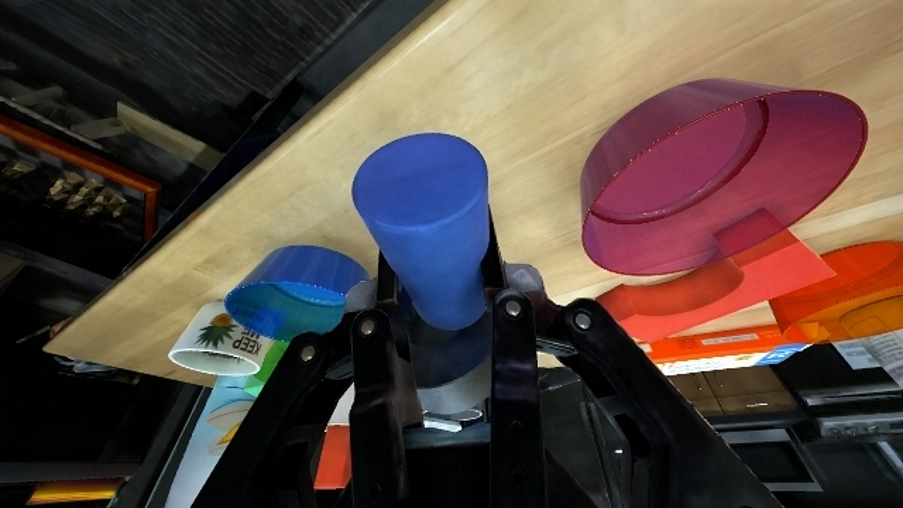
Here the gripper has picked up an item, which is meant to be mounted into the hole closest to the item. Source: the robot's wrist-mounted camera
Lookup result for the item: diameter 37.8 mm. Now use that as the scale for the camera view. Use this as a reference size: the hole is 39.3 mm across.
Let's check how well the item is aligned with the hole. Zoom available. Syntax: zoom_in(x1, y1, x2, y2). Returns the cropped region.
zoom_in(290, 50, 630, 390)
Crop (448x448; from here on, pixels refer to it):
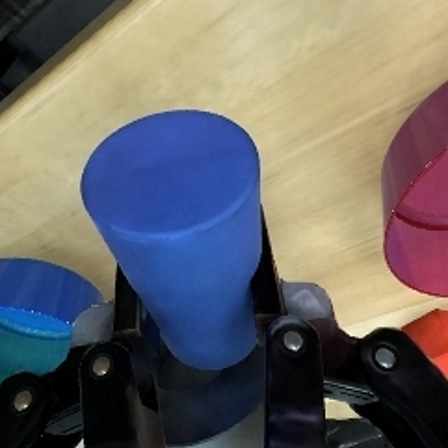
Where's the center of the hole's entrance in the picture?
(183,341)
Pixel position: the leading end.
(212,321)
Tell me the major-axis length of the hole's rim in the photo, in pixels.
102 px
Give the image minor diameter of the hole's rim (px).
88 px
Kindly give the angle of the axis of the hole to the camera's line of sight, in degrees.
32°
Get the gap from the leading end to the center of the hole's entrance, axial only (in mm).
7.8 mm
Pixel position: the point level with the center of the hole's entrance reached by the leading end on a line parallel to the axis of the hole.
(215,331)
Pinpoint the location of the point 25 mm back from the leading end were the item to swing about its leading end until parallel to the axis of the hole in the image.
(200,280)
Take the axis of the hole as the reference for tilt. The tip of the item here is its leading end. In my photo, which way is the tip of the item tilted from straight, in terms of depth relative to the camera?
Away from the camera
